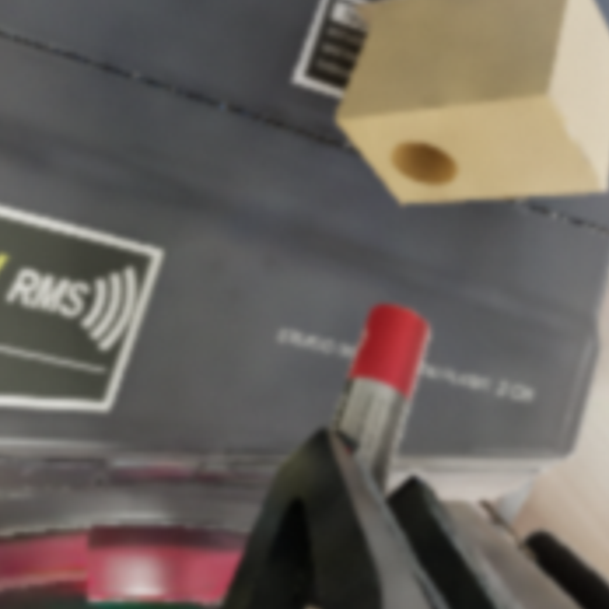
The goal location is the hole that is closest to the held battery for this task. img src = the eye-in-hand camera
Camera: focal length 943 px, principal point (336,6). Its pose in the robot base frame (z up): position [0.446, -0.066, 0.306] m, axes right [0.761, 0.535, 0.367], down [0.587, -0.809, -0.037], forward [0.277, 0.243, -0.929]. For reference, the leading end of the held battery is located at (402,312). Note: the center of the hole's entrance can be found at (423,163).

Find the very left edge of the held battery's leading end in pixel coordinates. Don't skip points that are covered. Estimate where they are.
(374,302)
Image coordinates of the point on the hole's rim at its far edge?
(418,182)
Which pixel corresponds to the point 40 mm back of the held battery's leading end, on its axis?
(320,577)
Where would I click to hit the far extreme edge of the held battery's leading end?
(399,324)
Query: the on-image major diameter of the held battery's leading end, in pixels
61 px
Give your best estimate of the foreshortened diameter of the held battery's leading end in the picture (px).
25 px
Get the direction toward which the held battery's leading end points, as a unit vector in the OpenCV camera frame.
[0.33, -0.70, 0.63]
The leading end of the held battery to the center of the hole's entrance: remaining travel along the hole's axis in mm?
28.4 mm
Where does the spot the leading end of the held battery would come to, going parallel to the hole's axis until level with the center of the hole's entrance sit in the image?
(442,171)
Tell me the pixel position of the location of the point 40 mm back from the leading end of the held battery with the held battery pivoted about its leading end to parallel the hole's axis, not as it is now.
(327,579)
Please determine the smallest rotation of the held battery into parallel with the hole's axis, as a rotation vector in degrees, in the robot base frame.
[-1, 0, 1]
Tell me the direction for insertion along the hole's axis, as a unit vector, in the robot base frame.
[0.00, 0.89, -0.47]
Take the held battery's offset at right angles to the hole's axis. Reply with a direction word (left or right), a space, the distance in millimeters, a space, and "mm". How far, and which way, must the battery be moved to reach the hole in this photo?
left 3.7 mm
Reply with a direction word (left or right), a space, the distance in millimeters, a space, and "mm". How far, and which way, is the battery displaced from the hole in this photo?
right 3.7 mm
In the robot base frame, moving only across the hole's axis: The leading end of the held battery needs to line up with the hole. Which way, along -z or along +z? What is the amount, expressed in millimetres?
-z, 1.3 mm
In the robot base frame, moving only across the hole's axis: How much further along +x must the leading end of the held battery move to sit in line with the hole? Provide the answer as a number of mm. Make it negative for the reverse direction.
-3.4
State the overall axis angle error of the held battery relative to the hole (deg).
2°
